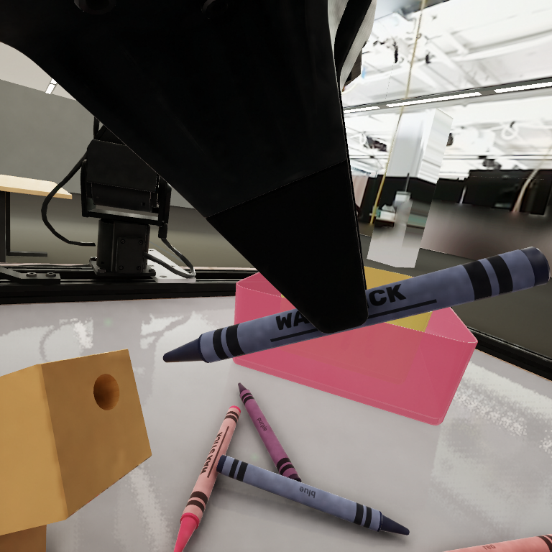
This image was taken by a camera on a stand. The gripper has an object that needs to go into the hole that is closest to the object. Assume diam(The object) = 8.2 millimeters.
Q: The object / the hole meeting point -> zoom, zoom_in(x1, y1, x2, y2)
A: zoom_in(50, 180, 310, 440)
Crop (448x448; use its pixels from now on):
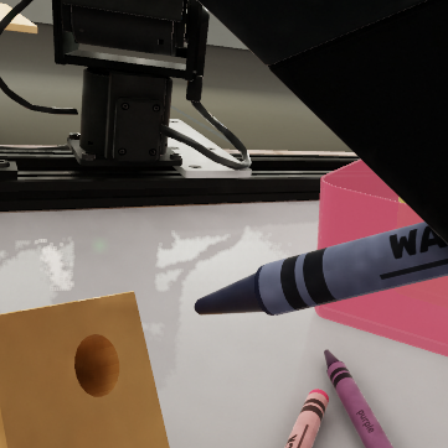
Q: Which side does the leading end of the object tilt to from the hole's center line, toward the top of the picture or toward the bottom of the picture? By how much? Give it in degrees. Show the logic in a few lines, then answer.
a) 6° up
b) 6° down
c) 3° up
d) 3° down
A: Leading end at (197, 307)
30 mm back along its center line: (363, 266)
If it were straight, that would be at (367, 254)
The difference has a component of 10.6 px toward the bottom of the picture
At about 6.62 px/mm, that's 10.6 / 6.62 = 1.6 mm
Its rear end leans asin(1.6 / 30) = 3° that way, so its leading end points toward the top of the picture
Final answer: c
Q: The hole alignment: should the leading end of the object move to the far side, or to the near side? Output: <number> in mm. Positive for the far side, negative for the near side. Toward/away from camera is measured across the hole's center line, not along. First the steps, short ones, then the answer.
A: Leading end at (197, 307), hole at (98, 365)
Gap along the axis ≈ 19.0 mm
Pushed straight in, it lands at (99, 338)
Its miss has a component of 6.7 px to the far side
Scale that way ≈ 4.35 px/mm
Offset = 6.7 / 4.35 = 1.5 mm
Final answer: -1.5
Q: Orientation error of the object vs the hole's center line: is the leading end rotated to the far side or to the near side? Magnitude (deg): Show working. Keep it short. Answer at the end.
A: If it were straight, the object would be seen about 59° from end-on
It's seen about 52° from end-on
Its rear end leans 59 - 52 = 7° to the near side, so its leading end points to the far side
Final answer: Far side, 7°
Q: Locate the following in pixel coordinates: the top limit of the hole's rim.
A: (91, 334)
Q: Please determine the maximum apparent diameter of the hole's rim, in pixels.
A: 63 px
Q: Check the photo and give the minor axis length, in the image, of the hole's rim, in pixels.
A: 45 px
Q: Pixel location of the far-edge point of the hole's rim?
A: (118, 358)
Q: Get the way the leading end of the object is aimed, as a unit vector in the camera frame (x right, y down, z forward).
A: [-0.92, 0.28, 0.29]
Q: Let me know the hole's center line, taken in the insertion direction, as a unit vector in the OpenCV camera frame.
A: [-0.93, 0.32, 0.17]
